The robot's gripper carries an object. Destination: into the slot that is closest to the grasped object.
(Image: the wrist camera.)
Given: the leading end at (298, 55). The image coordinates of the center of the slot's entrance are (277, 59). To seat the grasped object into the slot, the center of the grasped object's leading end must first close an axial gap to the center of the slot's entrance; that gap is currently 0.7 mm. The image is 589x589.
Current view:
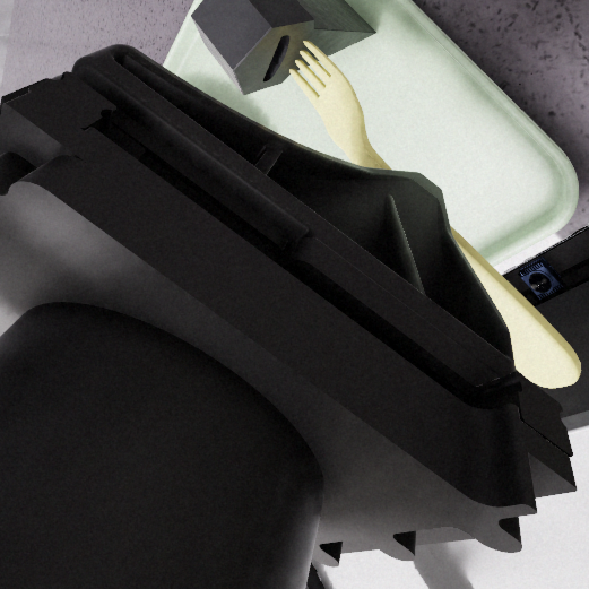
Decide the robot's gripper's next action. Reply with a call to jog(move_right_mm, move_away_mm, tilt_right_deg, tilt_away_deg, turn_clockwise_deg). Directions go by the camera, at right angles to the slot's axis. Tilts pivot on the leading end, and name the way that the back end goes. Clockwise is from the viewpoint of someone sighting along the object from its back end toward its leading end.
jog(-8.2, -9.2, 0, 0, 0)
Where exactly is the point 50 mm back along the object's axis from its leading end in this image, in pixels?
(369, 135)
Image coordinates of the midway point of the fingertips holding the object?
(411, 194)
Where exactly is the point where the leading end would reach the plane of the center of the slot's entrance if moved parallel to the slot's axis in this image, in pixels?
(297, 54)
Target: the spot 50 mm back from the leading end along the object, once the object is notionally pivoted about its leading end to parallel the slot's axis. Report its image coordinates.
(368, 136)
